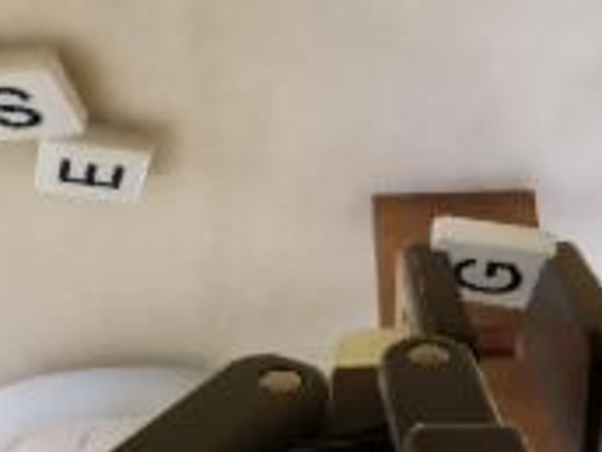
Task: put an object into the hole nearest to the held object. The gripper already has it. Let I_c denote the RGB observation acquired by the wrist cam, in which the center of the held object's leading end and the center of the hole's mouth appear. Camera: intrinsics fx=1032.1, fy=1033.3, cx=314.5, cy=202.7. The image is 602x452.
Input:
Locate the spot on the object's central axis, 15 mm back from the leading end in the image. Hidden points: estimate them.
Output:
(491,247)
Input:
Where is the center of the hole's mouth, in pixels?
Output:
(468,342)
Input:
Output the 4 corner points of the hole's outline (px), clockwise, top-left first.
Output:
(410,328), (523,325), (527,357), (413,360)
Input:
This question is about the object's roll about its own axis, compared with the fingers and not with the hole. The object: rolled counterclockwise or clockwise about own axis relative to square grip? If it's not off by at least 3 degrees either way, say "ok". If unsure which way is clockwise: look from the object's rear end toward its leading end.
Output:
Clockwise
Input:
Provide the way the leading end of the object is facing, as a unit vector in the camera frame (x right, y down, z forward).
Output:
[0.02, 0.56, 0.83]
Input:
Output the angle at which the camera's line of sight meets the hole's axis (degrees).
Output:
22 degrees
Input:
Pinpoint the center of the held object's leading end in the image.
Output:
(481,293)
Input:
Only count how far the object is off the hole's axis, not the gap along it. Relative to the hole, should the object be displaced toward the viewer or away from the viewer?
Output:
Toward the viewer
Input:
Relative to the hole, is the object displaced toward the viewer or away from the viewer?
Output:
Away from the viewer
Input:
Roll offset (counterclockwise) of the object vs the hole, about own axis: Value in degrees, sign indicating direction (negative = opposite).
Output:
-11
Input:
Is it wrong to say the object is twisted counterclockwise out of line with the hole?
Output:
Yes
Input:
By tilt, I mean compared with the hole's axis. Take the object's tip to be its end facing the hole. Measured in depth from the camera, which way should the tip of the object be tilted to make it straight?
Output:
Away from the camera
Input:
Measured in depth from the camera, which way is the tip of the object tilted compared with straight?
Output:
Toward the camera
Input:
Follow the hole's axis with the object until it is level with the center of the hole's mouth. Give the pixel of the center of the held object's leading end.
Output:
(472,326)
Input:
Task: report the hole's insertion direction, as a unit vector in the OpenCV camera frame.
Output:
[0.03, 0.49, 0.87]
